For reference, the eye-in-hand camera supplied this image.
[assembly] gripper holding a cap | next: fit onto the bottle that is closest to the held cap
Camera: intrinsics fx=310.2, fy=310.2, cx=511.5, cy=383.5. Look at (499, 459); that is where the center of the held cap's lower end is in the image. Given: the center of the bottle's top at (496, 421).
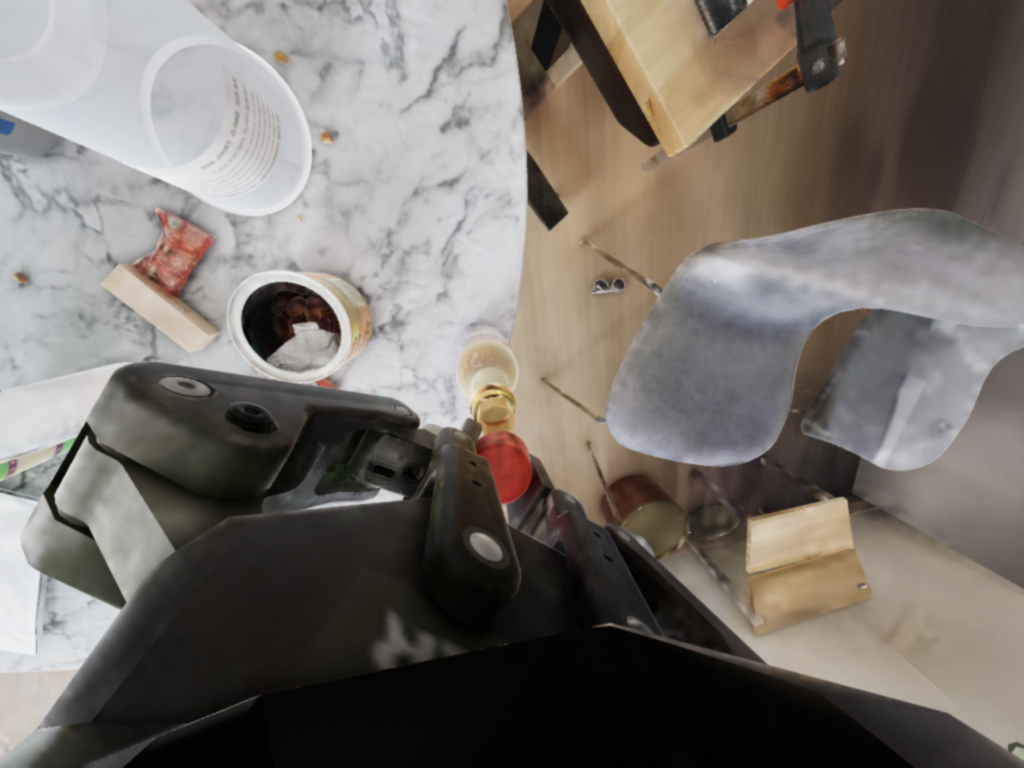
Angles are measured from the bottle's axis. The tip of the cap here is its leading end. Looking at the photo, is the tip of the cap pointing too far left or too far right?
It's pointing too far right.

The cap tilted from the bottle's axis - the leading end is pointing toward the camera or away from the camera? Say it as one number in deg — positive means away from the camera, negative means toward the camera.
7

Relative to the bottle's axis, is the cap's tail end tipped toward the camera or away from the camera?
toward

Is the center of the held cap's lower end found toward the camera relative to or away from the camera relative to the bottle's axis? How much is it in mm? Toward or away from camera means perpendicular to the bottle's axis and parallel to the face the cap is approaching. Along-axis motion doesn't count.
away, 1 mm

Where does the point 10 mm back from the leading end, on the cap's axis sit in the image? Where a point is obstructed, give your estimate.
(499, 471)

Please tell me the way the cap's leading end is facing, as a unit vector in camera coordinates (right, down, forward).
[-0.04, -0.21, 0.98]

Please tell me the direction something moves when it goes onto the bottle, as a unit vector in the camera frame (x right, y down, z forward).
[-0.13, -0.31, 0.94]

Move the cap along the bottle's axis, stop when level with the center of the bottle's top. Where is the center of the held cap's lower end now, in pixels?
(493, 423)

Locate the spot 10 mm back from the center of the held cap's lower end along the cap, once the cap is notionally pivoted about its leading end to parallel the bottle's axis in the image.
(502, 473)

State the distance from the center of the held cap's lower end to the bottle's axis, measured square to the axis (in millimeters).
2 mm
